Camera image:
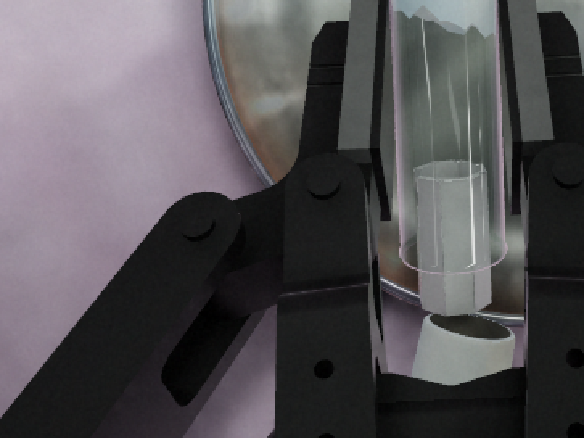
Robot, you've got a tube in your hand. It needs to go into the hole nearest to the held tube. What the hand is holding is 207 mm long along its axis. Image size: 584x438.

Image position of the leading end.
(455, 299)
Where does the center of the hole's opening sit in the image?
(469, 325)
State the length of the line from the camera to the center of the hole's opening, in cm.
18.6 cm
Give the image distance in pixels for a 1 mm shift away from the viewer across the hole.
1.3
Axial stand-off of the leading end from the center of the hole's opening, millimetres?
3.8 mm
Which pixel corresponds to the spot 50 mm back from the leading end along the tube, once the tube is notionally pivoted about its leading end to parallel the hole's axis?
(501, 48)
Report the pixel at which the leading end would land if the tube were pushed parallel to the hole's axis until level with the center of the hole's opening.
(451, 319)
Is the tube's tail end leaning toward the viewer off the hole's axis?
yes
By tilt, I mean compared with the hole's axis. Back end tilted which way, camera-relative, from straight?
Toward the camera.
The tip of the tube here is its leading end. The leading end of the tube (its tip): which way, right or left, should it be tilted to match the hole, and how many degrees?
Left, 11.9°
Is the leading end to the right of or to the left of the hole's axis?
left
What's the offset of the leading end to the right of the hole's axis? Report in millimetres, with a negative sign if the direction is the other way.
-3.7
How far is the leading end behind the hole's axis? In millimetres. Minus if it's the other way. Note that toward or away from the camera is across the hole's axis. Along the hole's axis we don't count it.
2.1
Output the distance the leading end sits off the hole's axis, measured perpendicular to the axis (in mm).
4.3 mm
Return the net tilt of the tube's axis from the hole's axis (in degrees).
17.0°
